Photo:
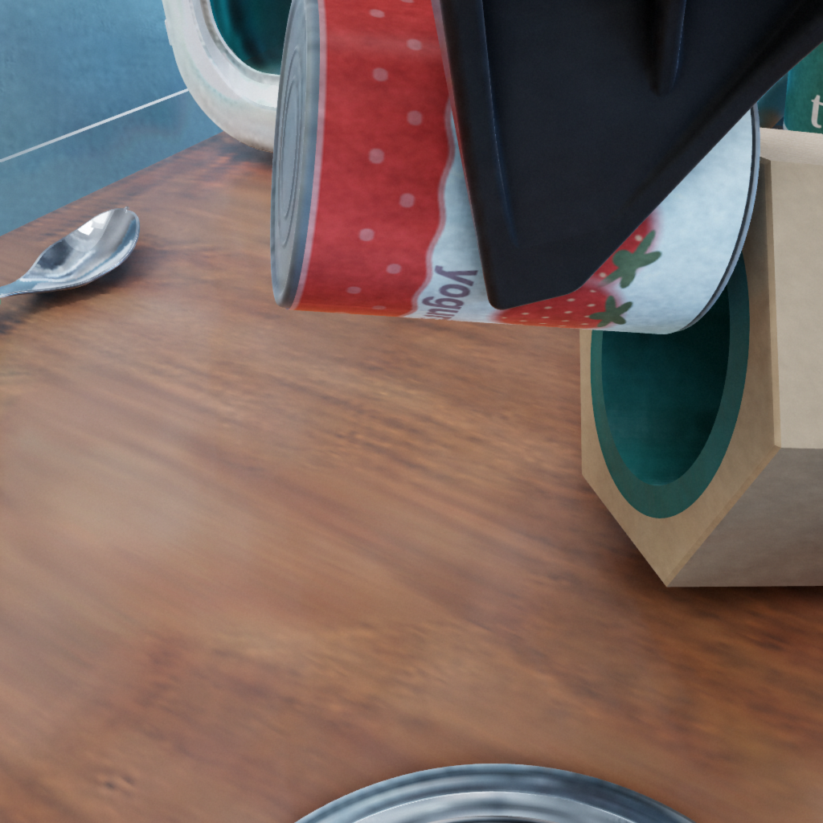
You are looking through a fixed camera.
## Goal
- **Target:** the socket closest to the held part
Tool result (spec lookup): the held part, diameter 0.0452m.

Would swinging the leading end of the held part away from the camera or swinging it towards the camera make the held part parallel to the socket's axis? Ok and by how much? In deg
0°
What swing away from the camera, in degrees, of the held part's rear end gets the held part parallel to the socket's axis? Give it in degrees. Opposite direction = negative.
0
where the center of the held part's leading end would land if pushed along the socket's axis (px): (720, 191)
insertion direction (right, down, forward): [0.97, 0.03, 0.23]
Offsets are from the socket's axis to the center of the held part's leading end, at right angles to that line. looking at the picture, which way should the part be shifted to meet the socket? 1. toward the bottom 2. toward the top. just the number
1
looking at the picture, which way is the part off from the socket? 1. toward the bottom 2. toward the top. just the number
2
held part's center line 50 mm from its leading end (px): (364, 156)
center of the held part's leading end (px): (683, 188)
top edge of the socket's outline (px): (671, 203)
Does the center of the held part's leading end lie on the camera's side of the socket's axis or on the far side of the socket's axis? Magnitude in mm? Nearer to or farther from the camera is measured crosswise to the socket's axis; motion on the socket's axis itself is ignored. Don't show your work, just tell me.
camera's side, 17 mm
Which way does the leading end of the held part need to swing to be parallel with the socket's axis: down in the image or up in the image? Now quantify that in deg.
up, 1°
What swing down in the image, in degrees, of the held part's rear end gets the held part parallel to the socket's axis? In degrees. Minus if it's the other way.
+1
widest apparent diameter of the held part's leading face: 300 px
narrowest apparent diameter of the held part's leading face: 131 px
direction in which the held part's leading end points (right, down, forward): [0.97, 0.05, 0.22]
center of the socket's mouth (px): (657, 345)
